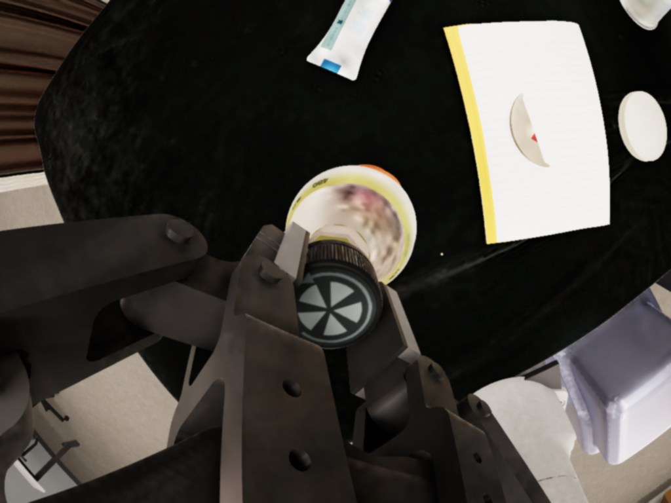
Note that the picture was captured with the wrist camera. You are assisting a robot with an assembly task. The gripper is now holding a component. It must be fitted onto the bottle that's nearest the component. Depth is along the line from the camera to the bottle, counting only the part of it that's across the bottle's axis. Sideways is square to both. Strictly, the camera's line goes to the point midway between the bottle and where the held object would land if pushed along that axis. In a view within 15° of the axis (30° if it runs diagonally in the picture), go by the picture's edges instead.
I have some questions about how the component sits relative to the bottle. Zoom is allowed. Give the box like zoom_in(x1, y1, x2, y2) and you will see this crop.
zoom_in(240, 210, 390, 360)
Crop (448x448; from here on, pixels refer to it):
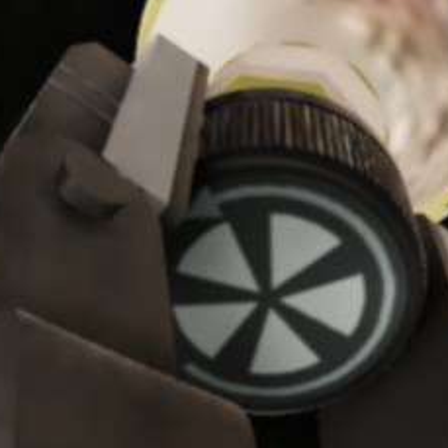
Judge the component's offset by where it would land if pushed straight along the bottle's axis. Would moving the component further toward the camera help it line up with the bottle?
Yes
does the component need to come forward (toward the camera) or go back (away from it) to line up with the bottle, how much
forward, 4 mm
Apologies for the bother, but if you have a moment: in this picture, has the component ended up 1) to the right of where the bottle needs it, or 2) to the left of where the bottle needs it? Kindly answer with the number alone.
1
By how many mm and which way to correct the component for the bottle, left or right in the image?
2 mm left
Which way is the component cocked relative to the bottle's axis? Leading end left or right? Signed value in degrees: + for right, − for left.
-12
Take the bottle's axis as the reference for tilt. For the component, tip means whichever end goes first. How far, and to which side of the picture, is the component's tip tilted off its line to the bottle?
12° to the left
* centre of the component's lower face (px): (267, 218)
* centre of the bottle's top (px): (272, 169)
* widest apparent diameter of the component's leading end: 280 px
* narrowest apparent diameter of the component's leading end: 246 px
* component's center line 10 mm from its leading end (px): (268, 265)
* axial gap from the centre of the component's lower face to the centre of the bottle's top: 4 mm
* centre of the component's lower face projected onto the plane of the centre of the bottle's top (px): (273, 206)
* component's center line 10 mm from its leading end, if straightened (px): (250, 254)
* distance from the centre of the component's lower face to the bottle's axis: 5 mm
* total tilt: 12°
